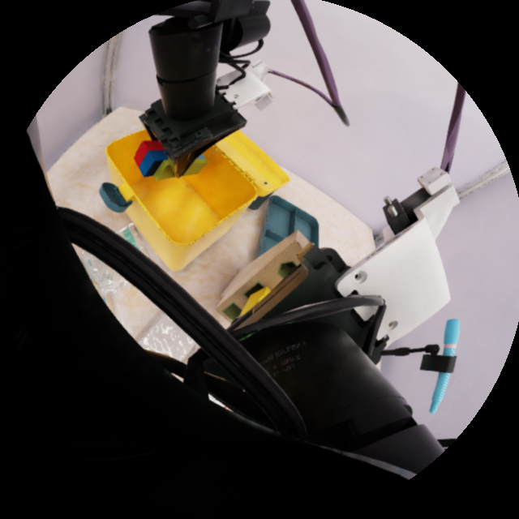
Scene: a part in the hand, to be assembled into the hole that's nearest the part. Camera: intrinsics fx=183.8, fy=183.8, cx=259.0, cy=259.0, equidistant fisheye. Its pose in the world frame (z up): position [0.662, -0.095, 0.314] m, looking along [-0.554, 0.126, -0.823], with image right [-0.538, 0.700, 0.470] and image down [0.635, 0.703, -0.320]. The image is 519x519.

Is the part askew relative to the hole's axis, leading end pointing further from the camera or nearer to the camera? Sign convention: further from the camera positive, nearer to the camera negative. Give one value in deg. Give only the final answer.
1.4
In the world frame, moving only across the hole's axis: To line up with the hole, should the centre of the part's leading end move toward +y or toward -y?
-y
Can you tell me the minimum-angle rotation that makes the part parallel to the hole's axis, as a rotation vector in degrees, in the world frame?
[0, 1, 0]
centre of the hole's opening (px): [258, 295]
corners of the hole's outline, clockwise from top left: [244, 294], [258, 282], [273, 296], [258, 306]
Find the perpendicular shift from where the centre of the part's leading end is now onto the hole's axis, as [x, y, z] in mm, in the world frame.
[1.9, -6.6, -3.6]
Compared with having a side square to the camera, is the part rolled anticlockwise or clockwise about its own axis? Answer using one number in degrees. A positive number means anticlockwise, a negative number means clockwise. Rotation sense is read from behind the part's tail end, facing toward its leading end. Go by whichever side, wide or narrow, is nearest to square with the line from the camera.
-34.6
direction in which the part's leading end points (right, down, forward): [0.25, -0.40, 0.88]
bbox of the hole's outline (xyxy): [244, 282, 273, 306]
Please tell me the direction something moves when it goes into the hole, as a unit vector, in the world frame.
[-0.89, 0.00, -0.46]
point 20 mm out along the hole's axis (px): [253, 305]
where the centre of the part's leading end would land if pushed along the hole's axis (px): [264, 297]
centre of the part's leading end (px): [264, 297]
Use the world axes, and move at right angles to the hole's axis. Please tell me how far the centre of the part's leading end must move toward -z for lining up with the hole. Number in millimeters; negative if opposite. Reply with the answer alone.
4
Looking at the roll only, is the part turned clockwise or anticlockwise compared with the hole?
clockwise
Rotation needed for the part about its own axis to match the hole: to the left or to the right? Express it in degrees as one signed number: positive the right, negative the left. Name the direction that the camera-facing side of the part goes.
-8.6
